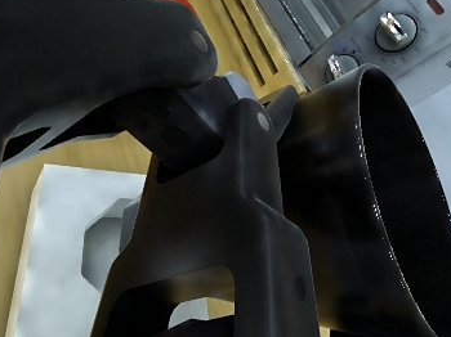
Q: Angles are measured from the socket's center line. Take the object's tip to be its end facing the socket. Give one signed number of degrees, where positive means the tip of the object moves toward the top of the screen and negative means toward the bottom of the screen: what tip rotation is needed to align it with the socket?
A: -10
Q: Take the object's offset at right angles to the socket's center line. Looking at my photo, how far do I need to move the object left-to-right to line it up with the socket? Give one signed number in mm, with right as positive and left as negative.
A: -7.2 mm
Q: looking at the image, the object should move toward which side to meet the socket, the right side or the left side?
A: the left side
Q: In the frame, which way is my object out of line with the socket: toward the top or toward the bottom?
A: top
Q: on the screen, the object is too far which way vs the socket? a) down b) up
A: b
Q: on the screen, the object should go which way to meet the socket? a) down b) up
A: a
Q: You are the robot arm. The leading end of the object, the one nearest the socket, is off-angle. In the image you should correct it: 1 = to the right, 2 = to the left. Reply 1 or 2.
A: 1
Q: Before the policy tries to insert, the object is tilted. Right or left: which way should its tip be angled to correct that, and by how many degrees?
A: Right, 10 degrees
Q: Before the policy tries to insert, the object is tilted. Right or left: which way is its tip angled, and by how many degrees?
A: Left, 10 degrees
